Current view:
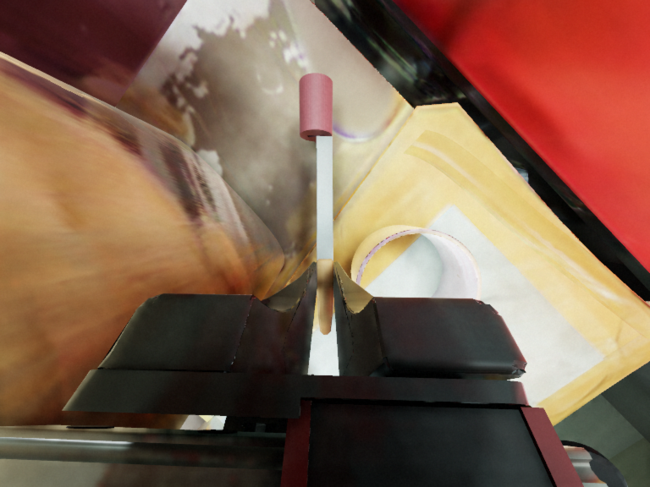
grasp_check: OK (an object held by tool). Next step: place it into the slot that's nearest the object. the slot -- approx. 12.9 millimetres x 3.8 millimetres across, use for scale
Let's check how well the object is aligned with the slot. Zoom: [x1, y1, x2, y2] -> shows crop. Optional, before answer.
[280, 110, 380, 210]
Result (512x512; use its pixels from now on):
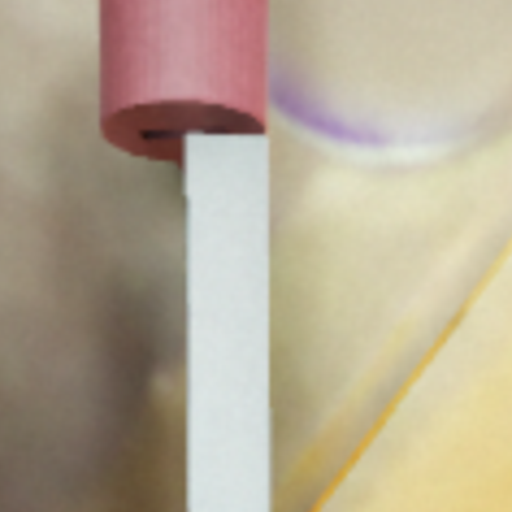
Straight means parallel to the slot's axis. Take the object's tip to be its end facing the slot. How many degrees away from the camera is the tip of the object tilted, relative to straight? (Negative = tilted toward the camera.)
10°
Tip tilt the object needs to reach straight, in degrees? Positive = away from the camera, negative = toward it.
-10°
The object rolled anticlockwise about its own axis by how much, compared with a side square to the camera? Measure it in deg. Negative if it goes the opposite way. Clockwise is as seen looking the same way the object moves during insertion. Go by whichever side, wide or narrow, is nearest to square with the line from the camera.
-4
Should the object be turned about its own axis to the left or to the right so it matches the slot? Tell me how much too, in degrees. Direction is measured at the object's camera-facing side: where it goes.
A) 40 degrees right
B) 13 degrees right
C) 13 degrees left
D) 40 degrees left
C
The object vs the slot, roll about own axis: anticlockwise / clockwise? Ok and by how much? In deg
13 degrees clockwise
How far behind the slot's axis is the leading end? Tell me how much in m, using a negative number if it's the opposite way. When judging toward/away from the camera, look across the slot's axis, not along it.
-0.0050
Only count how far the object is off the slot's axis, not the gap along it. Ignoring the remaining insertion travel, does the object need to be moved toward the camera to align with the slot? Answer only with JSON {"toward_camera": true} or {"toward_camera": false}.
{"toward_camera": false}
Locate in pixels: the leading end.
[226, 138]
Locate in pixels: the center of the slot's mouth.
[183, 133]
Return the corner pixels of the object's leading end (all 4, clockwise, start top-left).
[185, 131], [267, 134], [266, 144], [185, 141]
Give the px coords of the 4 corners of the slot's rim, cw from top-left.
[137, 131], [224, 126], [229, 136], [143, 140]
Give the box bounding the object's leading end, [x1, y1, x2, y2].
[185, 131, 267, 144]
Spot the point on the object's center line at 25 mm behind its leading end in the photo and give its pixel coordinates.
[226, 311]
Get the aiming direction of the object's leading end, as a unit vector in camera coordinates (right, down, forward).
[0.00, -1.00, 0.03]
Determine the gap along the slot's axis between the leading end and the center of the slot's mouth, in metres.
0.0022
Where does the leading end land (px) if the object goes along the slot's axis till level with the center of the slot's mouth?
[226, 121]
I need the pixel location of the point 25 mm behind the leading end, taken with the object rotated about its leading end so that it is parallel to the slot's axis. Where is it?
[224, 320]
